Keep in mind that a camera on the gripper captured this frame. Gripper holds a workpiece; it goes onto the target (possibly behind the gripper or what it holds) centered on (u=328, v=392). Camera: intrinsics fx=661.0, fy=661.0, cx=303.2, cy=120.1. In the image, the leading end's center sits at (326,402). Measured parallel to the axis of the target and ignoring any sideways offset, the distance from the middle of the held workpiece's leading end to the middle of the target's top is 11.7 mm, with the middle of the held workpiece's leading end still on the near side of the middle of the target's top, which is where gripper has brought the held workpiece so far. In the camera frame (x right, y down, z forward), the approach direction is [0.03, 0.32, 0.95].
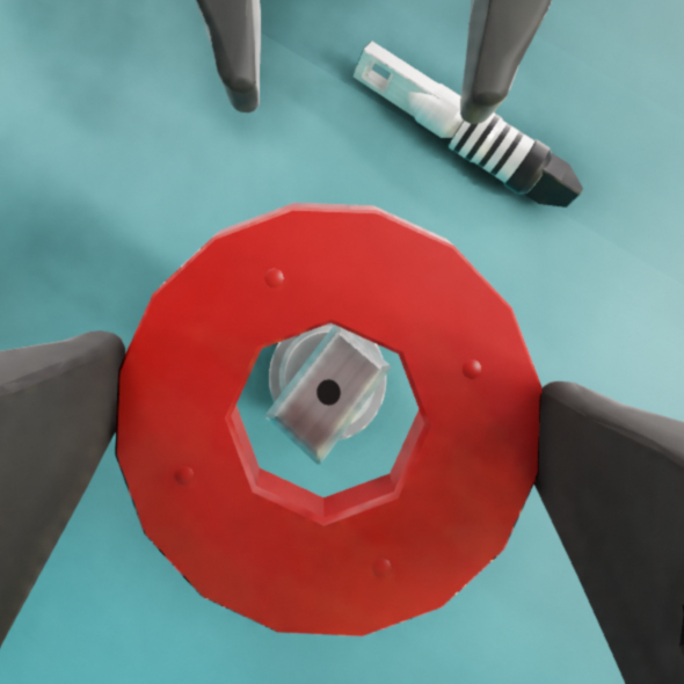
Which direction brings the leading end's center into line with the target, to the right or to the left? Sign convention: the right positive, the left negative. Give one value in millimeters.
0.3

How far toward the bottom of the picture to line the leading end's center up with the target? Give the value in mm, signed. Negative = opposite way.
-0.2

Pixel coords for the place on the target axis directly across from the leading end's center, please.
(329,400)

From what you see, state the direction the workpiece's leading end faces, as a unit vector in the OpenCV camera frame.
[0.01, 0.01, 1.00]

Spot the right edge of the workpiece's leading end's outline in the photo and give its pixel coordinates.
(530,401)

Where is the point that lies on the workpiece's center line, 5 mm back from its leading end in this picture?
(327,423)

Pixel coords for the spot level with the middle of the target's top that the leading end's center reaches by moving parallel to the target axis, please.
(326,394)

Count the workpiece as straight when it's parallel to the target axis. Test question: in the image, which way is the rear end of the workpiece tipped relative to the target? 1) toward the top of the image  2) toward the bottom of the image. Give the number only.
2

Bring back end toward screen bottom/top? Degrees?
Toward screen top, 18°
